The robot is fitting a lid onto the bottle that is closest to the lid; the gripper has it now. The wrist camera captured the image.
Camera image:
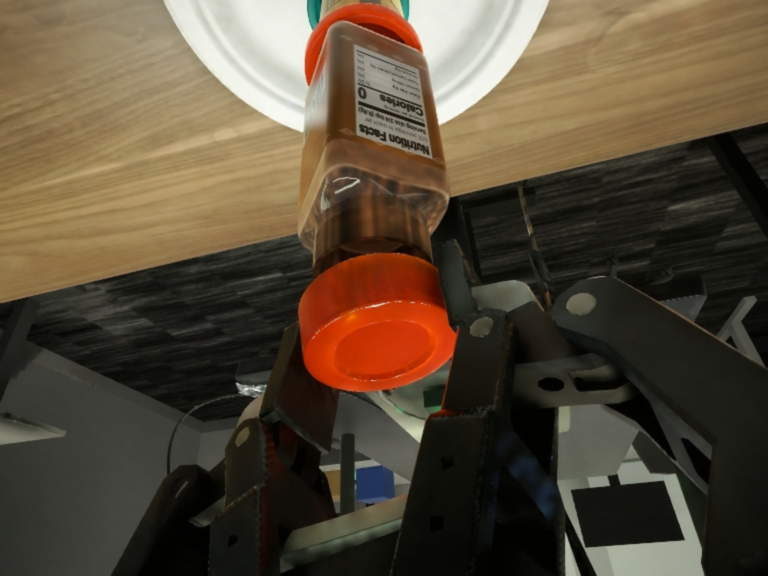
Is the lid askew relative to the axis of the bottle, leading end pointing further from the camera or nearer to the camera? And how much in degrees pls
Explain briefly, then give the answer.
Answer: Leading end at (374, 306)
10 mm back along its center line: (380, 334)
If it were straight, that would be at (376, 337)
The difference has a component of 2.2 px nearer to the camera
At about 1.63 px/mm, that's 2.2 / 1.63 = 1.3 mm
Its back end leans asin(1.3 / 10) = 7° that way, so its leading end points further from the camera
Answer: 7 degrees further
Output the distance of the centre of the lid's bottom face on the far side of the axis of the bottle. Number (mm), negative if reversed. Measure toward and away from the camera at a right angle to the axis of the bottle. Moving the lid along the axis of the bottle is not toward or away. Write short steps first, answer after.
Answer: Leading end at (374, 306), bottle at (373, 275)
Gap along the axis ≈ 11.2 mm
Pushed straight on, it lands at (373, 275)
Its miss has a component of 0.1 px nearer to the camera
Scale that way ≈ 1.85 px/mm
Offset = 0.1 / 1.85 = 0.1 mm
Answer: -0.1
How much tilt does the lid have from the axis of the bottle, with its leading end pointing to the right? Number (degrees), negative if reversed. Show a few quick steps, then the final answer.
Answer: Leading end at (374, 306)
10 mm back along its center line: (380, 334)
If it were straight, that would be at (376, 337)
The difference has a component of 4.3 px to the right
At about 3.56 px/mm, that's 4.3 / 3.56 = 1.2 mm
Its back end leans asin(1.2 / 10) = 7° that way, so its leading end points to the left
Answer: -7
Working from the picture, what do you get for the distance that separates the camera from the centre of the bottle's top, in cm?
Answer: 14.3 cm
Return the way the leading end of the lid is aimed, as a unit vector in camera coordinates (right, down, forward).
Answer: [-0.17, -0.74, 0.64]
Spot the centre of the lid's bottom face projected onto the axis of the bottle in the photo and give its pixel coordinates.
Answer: (374, 306)
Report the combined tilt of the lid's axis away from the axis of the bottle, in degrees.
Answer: 11
